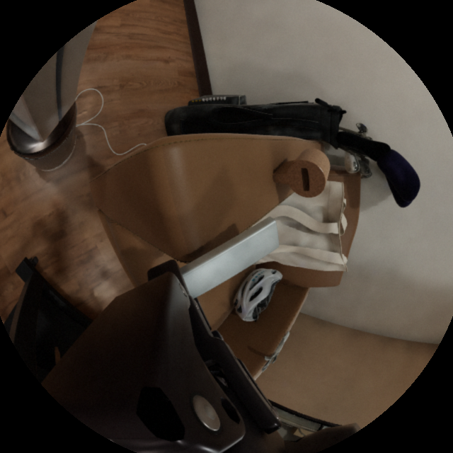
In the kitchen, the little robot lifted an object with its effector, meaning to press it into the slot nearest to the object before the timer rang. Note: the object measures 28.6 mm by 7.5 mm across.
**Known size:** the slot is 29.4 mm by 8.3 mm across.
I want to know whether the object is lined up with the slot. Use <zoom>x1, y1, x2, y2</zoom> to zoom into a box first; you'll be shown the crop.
<zoom>100, 130, 380, 410</zoom>
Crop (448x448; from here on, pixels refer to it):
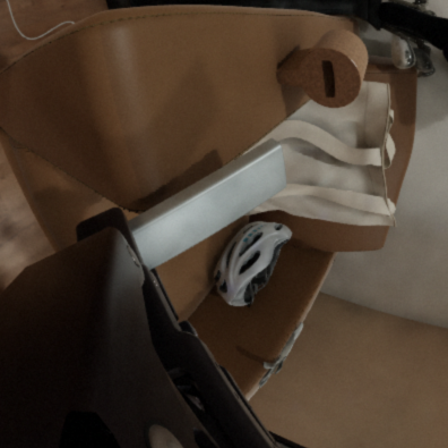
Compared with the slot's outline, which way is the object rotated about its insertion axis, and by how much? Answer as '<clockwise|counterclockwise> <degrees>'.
clockwise 3.5
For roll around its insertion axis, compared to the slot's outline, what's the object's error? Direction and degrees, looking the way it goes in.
Clockwise 3.5°
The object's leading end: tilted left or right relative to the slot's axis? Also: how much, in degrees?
24.8° right
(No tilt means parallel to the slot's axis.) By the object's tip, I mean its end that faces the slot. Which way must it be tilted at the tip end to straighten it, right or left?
left
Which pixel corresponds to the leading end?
[280, 164]
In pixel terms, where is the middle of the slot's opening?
[329, 79]
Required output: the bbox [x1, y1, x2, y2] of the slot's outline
[321, 60, 335, 97]
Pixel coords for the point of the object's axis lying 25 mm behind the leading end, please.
[237, 192]
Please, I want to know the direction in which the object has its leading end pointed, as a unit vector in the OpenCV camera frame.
[0.86, -0.48, 0.18]
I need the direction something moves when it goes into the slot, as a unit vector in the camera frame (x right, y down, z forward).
[0.58, -0.62, 0.53]
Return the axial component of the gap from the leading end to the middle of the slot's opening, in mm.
94.6
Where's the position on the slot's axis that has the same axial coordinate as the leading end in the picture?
[279, 164]
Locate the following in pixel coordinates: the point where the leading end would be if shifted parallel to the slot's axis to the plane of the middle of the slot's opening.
[329, 79]
